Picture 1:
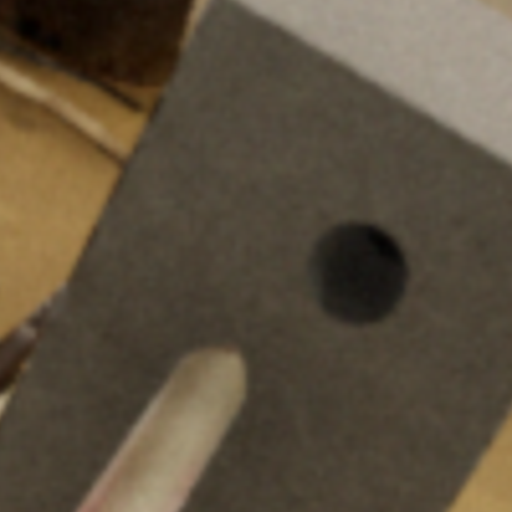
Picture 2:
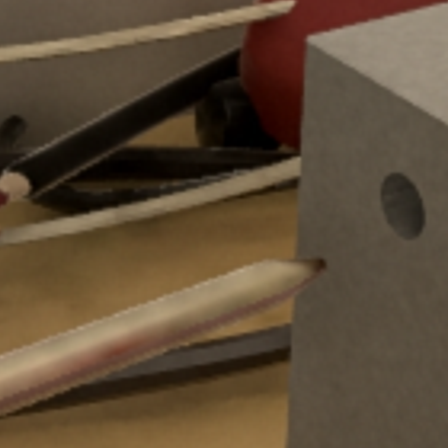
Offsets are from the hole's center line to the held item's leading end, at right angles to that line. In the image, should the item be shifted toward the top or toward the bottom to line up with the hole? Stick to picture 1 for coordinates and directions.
Toward the top
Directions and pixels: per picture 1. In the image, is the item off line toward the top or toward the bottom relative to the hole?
Toward the bottom
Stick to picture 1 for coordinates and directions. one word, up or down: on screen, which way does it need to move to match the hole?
up
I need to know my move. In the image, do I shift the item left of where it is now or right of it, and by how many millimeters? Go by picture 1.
Right of it, 8.1 mm
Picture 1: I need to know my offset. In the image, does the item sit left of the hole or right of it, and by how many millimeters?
Left of it, 8.1 mm
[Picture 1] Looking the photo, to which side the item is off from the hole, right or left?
Left
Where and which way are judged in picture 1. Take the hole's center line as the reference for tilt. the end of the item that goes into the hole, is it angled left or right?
left
